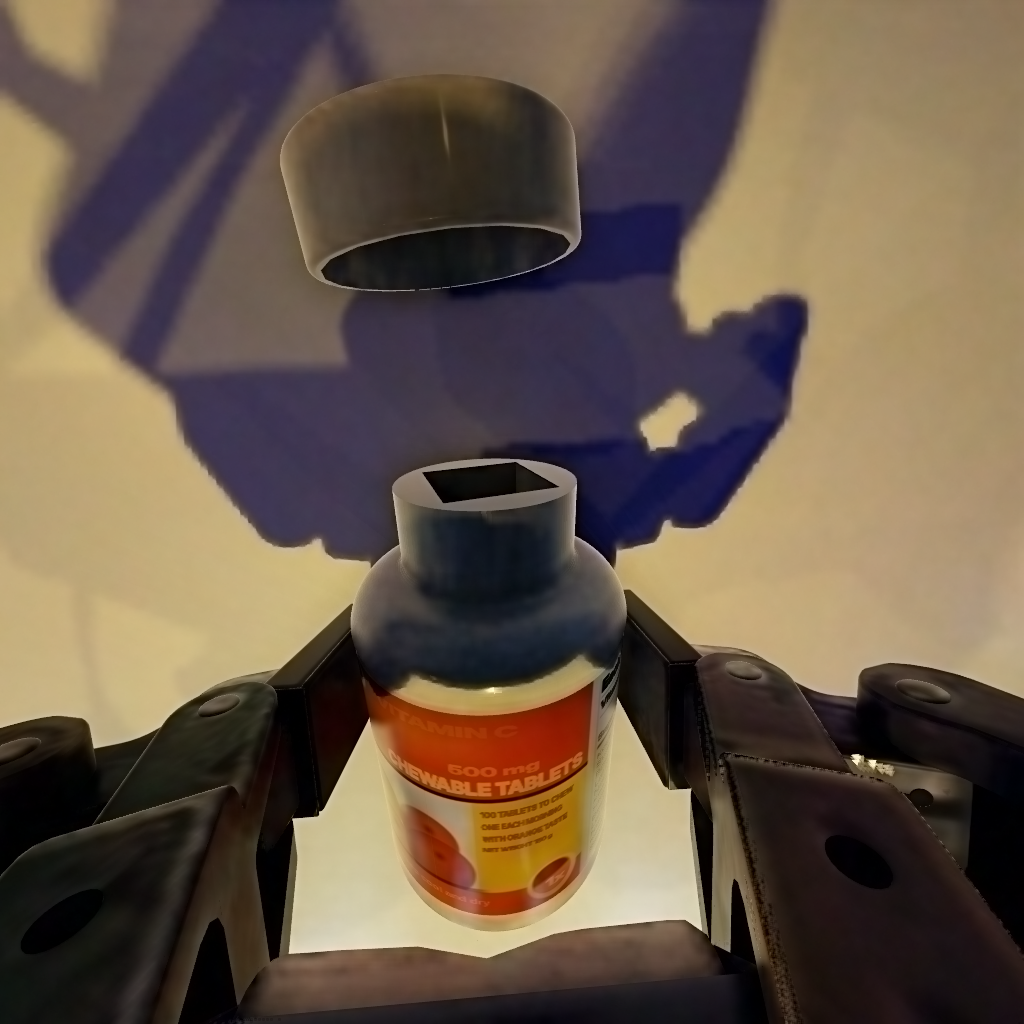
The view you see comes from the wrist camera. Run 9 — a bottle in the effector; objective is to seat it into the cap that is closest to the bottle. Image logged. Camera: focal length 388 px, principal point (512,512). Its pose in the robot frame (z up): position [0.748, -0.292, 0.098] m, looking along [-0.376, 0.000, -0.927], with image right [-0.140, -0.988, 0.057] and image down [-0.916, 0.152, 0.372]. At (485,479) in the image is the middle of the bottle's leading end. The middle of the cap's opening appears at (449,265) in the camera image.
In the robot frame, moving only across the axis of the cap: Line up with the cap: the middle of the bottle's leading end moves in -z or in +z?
+z

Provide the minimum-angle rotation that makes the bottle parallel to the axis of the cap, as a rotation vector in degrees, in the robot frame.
[0, -1, 6]

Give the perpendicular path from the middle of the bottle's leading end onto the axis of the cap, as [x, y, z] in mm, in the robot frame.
[0.0, 0.4, 2.2]

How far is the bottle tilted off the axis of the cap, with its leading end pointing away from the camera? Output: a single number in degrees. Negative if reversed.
1

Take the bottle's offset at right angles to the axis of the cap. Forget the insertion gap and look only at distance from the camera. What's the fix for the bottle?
Move it toward the camera.

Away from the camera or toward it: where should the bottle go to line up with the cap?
Toward it

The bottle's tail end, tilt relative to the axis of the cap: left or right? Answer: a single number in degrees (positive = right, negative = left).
-6

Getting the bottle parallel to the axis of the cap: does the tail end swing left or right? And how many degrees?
Right, 6 degrees
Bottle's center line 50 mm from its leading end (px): (494,681)
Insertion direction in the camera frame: [-0.12, -0.92, -0.38]
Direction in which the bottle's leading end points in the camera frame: [-0.02, -0.93, -0.36]

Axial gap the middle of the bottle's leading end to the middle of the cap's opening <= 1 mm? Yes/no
No
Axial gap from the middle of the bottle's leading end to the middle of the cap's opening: 35.2 mm
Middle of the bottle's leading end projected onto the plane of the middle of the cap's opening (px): (452,268)
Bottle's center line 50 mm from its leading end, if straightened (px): (516,675)
